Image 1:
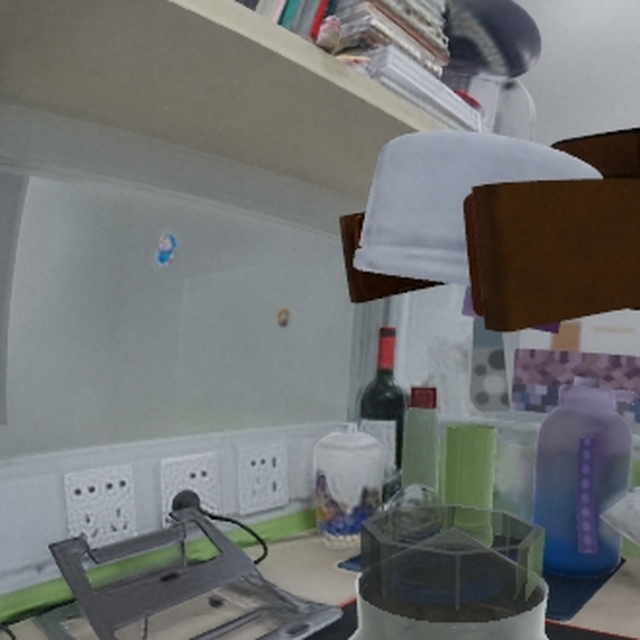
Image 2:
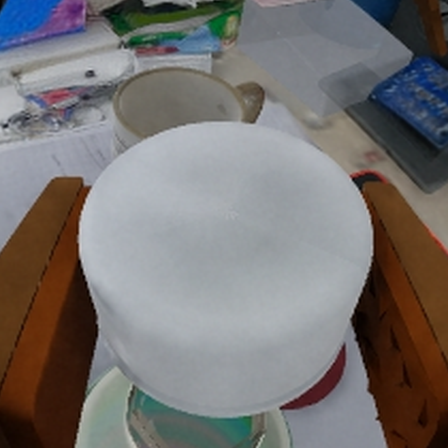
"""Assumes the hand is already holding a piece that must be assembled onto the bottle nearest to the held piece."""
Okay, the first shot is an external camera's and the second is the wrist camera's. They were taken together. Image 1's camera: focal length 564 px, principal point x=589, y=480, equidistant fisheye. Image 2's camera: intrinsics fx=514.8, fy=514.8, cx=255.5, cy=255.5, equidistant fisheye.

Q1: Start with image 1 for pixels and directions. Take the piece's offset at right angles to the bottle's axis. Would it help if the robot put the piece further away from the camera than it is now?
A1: Yes
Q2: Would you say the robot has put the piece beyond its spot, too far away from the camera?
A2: No
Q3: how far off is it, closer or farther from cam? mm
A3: closer, 2 mm
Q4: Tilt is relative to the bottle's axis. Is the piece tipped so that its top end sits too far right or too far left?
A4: right
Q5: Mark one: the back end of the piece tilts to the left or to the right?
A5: right
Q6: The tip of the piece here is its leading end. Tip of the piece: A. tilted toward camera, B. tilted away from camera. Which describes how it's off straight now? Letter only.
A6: B
